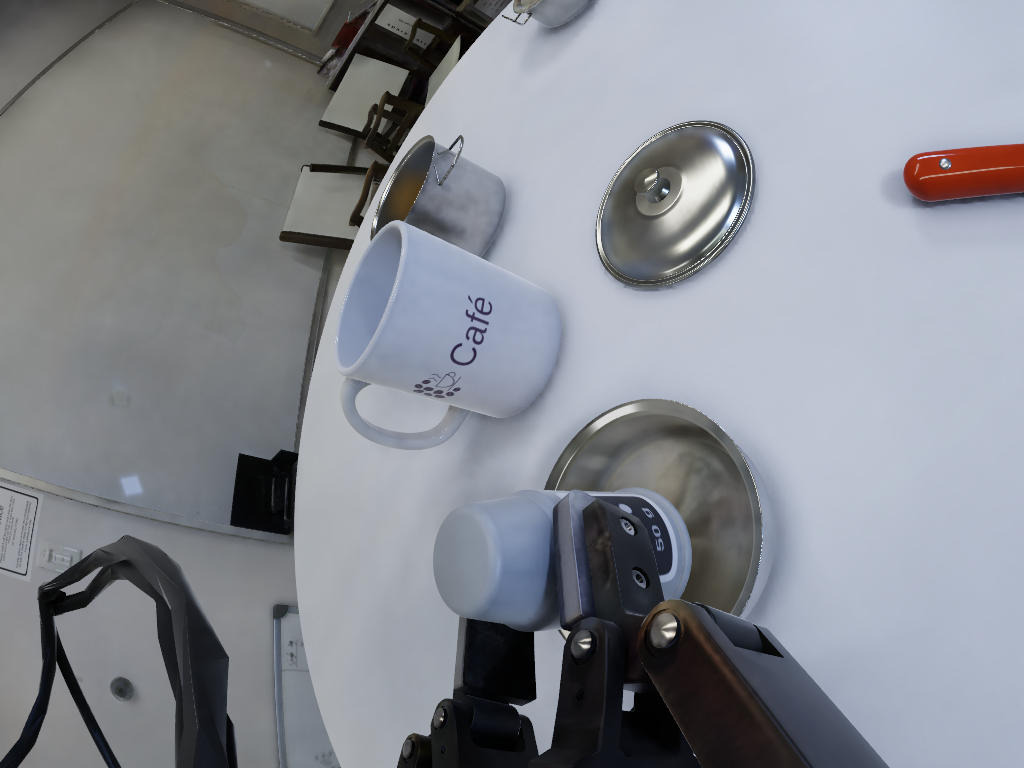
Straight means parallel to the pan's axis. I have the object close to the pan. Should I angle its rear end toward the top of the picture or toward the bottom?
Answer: Top
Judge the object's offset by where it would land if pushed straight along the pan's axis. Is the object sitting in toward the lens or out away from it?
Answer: in
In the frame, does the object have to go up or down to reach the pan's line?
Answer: It has to go up in the frame.
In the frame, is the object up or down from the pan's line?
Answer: It's down from the line in the frame.
